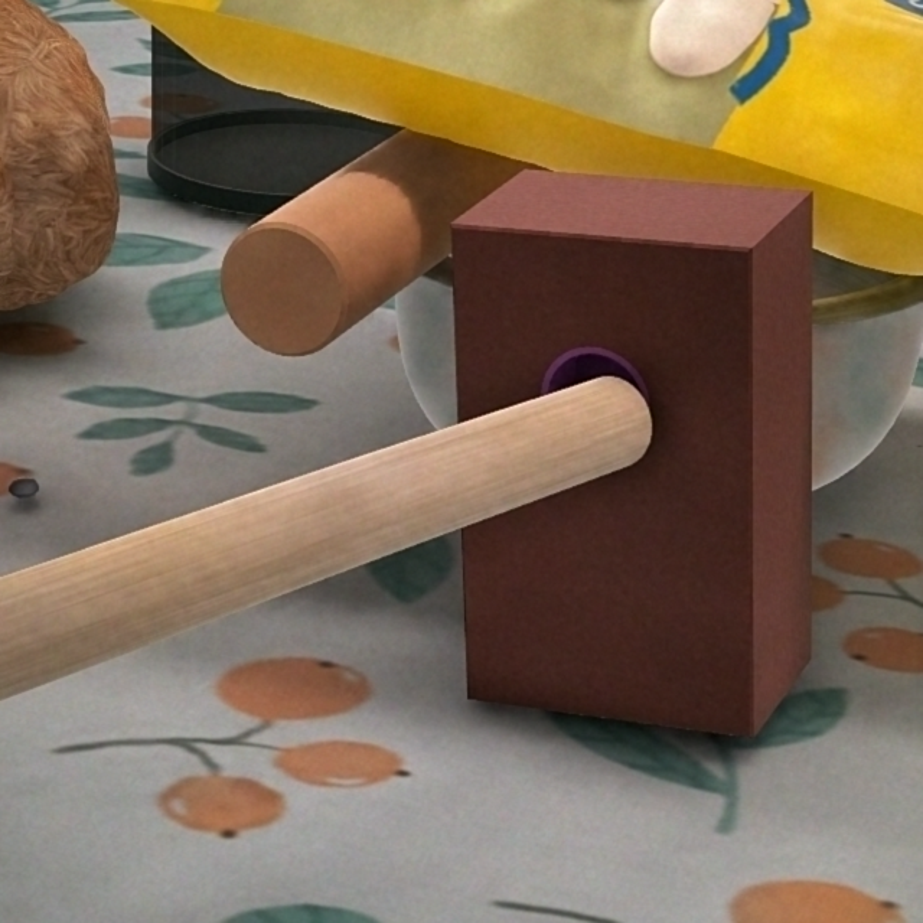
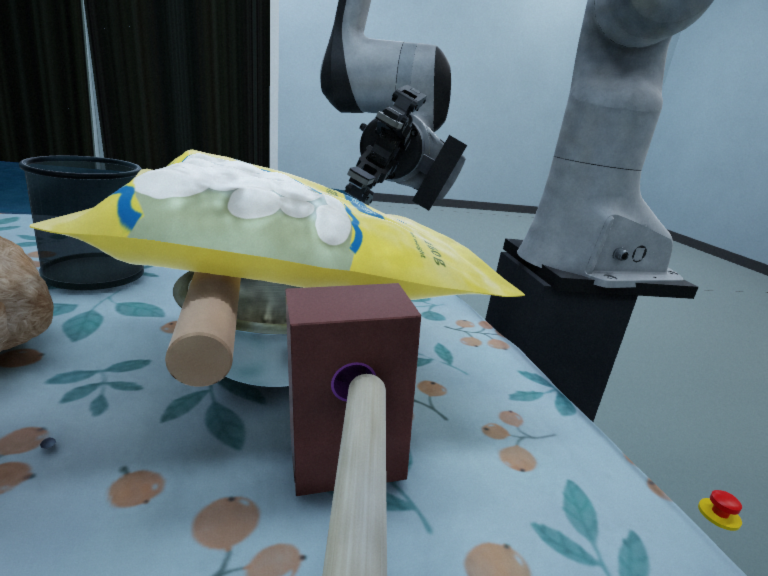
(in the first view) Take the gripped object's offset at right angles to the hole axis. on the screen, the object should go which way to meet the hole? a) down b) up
b

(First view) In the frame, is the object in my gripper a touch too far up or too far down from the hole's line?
down

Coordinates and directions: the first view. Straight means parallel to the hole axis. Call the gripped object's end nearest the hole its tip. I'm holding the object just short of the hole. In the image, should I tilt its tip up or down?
Up

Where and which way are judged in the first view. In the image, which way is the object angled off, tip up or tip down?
Tip down

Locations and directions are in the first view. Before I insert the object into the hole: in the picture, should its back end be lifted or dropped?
Dropped

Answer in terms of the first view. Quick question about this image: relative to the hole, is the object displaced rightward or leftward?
It's displaced rightward.

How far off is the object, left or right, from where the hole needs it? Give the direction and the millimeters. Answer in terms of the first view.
5 mm right

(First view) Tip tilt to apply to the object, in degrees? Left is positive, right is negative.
+14°

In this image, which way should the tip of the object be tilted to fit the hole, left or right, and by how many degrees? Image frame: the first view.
Left, 14 degrees

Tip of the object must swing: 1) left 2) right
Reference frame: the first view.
1
